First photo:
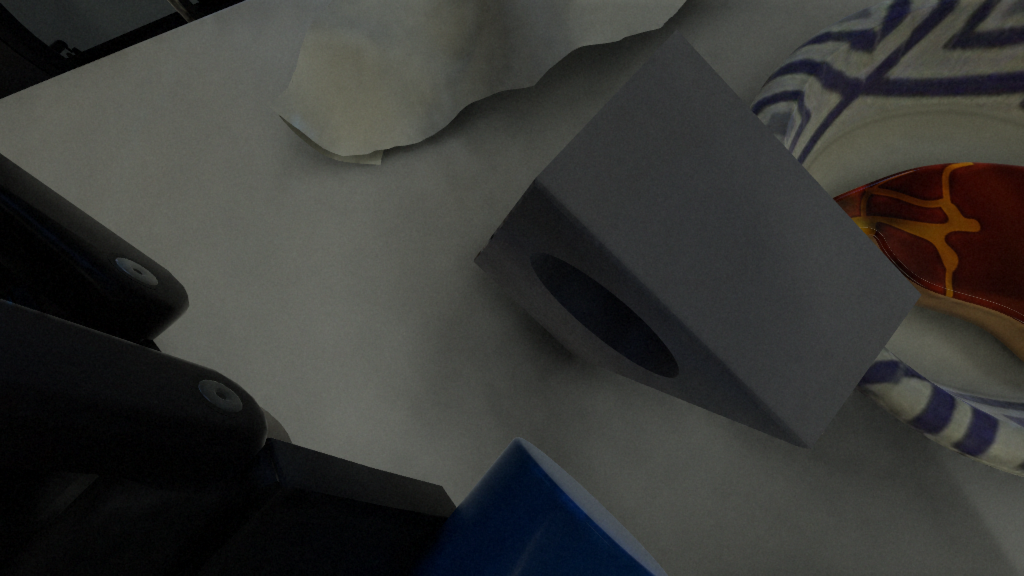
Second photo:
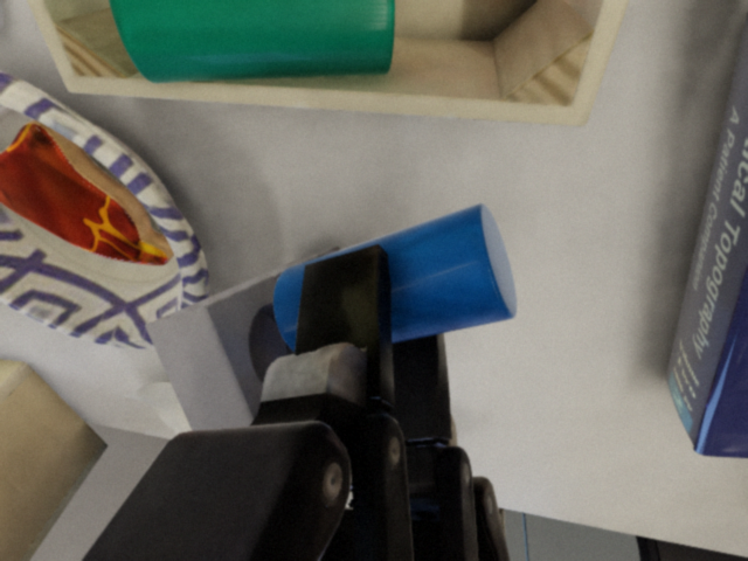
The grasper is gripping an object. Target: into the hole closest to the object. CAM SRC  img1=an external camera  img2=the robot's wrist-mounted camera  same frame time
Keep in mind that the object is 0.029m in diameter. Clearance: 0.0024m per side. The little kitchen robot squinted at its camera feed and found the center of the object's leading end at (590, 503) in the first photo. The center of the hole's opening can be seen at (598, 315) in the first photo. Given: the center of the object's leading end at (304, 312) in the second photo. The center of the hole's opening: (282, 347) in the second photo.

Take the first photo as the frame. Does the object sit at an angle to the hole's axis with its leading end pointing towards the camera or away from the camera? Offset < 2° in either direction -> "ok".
ok
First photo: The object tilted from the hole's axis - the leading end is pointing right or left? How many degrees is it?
1° left
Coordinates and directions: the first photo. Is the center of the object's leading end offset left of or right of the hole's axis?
Right
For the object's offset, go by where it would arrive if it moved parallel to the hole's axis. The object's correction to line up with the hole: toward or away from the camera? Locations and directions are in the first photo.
Away
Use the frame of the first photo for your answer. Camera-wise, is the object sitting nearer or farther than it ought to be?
nearer
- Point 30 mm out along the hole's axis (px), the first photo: (489, 442)
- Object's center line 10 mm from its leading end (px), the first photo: (547, 560)
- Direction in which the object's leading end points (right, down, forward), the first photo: [0.66, -0.74, 0.16]
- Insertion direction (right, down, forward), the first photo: [0.67, -0.73, 0.14]
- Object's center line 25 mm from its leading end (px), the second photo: (375, 293)
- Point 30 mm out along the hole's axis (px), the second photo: (352, 332)
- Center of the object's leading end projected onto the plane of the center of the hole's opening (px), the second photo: (244, 327)
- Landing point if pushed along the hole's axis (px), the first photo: (691, 376)
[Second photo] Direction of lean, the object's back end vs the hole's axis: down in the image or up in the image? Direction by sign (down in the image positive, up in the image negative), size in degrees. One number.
0
